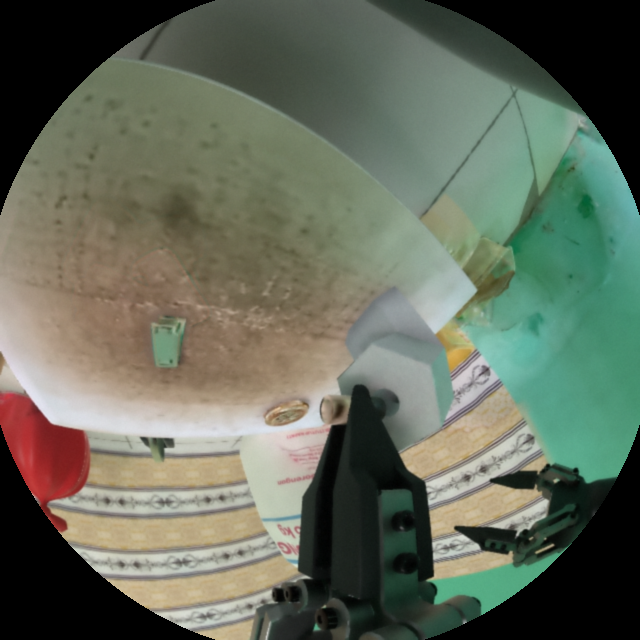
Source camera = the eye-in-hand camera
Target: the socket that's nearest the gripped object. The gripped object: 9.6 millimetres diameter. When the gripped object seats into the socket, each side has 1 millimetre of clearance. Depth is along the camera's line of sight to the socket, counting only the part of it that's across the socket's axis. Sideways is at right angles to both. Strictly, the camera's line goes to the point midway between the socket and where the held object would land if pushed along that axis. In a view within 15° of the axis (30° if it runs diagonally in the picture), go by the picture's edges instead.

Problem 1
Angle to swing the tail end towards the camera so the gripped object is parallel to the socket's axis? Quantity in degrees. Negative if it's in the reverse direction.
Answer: 4
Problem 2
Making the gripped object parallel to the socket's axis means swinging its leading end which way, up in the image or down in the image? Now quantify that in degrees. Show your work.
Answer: Leading end at [377, 409]
20 mm back along its center line: [327, 409]
If it were straight, that would be at [346, 437]
The difference has a component of 33.8 px up in the image
At about 3.29 px/mm, that's 33.8 / 3.29 = 10.3 mm
Its tail end leans asin(10.3 / 20) = 31° that way, so its leading end points down in the image
Answer: up, 31°
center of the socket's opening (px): [385, 402]
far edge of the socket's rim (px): [376, 411]
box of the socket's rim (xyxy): [371, 388, 399, 416]
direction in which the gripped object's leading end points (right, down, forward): [0.90, 0.20, 0.40]
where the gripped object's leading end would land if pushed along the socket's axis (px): [384, 403]
